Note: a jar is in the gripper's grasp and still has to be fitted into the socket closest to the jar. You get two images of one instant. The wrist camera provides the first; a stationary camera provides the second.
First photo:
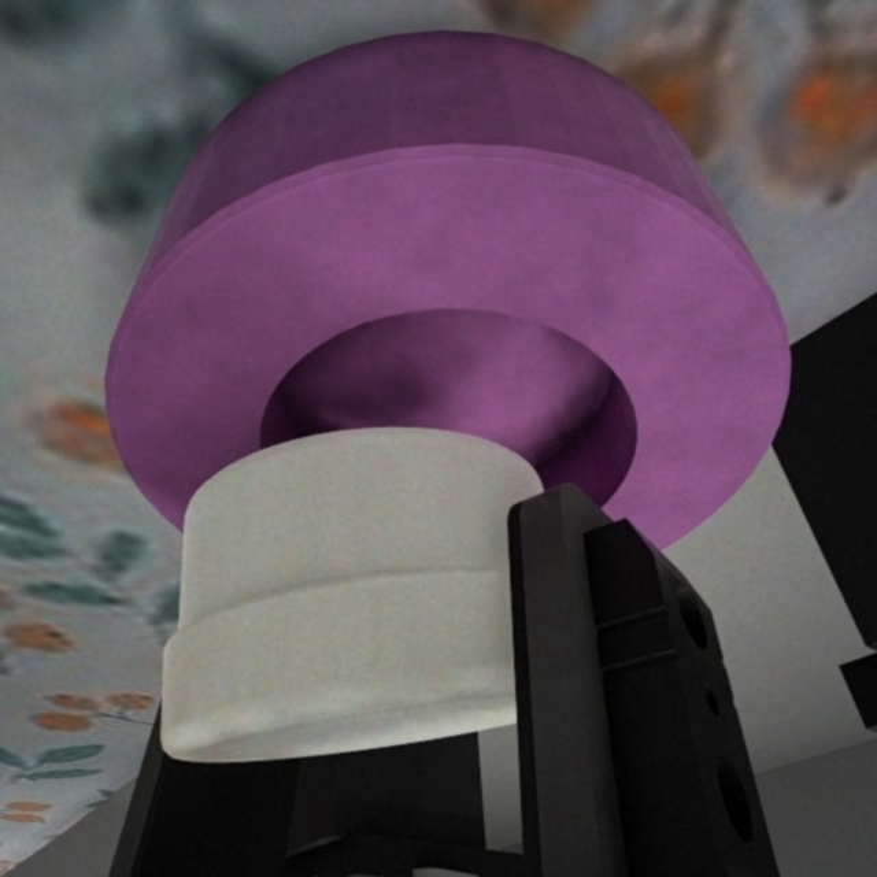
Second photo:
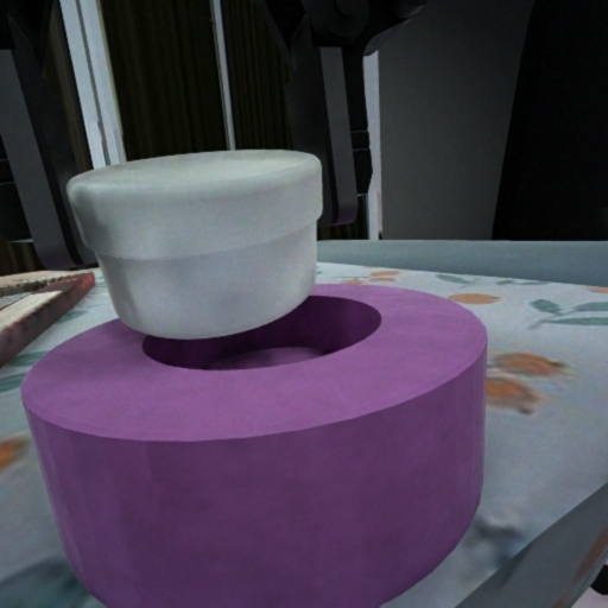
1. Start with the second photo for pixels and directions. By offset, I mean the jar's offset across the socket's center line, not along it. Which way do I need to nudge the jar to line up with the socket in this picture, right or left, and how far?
Right, 10 mm

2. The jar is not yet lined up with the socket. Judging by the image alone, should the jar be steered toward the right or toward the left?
Toward the right

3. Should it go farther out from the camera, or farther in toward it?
Farther in toward the camera, 7 mm.

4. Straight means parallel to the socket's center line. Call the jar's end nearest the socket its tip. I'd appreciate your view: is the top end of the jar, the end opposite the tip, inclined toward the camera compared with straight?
Yes

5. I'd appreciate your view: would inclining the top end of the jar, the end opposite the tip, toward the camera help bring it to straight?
No
